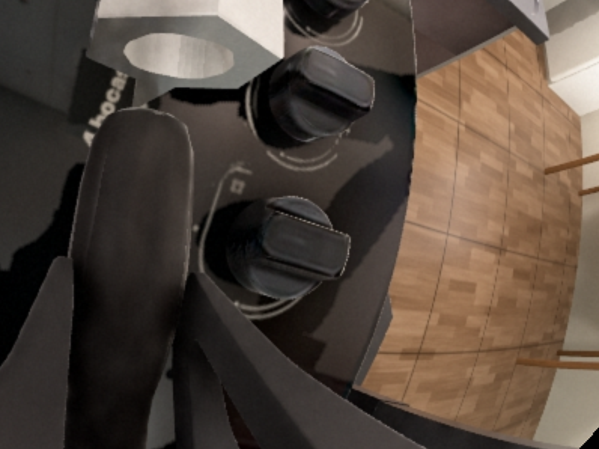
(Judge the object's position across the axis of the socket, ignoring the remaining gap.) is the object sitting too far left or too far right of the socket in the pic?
too far left

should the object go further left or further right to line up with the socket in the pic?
further right

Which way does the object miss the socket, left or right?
left

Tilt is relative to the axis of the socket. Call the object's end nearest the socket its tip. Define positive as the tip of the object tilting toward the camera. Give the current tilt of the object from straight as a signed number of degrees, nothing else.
-5.7

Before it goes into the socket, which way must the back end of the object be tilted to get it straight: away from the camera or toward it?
The back end must be tilted 5.7° away from the camera.
